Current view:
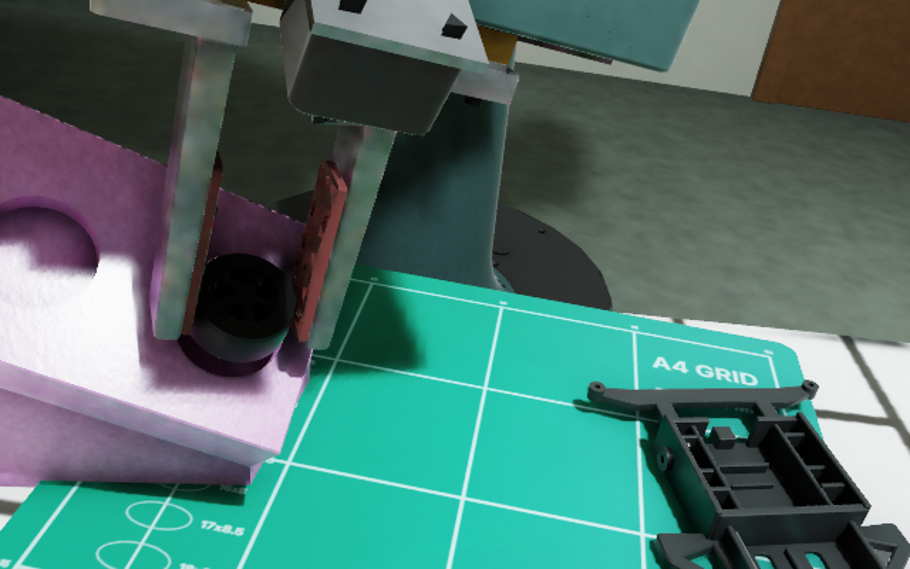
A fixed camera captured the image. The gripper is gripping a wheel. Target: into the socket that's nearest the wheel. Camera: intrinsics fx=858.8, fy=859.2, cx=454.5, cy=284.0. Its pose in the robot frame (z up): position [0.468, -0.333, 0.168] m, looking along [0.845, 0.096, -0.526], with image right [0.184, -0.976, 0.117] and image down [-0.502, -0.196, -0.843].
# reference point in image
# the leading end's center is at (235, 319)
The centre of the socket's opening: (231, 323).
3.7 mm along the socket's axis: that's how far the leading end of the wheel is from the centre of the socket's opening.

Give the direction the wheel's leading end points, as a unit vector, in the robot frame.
[0.27, 0.37, -0.89]

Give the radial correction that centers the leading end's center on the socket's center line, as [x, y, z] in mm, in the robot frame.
[-0.2, 0.2, 0.0]

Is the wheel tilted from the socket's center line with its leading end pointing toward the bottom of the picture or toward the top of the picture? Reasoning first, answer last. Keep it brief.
Leading end at (235, 319)
10 mm back along its center line: (245, 297)
If it were straight, that would be at (245, 308)
The difference has a component of 11.9 px toward the top of the picture
At about 4.2 px/mm, that's 11.9 / 4.2 = 2.8 mm
Its tail end leans asin(2.8 / 10) = 16° that way, so its leading end points toward the bottom of the picture
Answer: down

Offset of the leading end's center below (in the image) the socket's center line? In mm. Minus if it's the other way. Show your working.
Leading end at (235, 319), socket at (231, 323)
Gap along the axis ≈ 3.7 mm
Pushed straight in, it lands at (232, 323)
Its miss has a component of 0.4 px toward the top of the picture
Scale that way ≈ 4.01 px/mm
Offset = 0.4 / 4.01 = 0.1 mm
Answer: -0.1

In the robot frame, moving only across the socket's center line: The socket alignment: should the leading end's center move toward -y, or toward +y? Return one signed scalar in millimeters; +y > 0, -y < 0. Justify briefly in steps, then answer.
Move to the right ≈ -0.2 mm, along [0.45, -0.87, -0.23]
Move toward the bottom of the picture ≈ 0.1 mm, along [-0.74, -0.22, -0.64]
y: -0.2 × -0.87 + 0.1 × -0.22 = 0.2 mm
Answer: 0.2
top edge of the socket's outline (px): (235, 271)
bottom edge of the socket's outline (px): (226, 377)
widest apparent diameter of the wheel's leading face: 105 px
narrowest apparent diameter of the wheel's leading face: 86 px
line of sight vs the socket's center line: 18 degrees
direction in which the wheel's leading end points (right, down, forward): [-0.42, 0.54, 0.73]
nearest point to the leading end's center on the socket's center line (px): (234, 319)
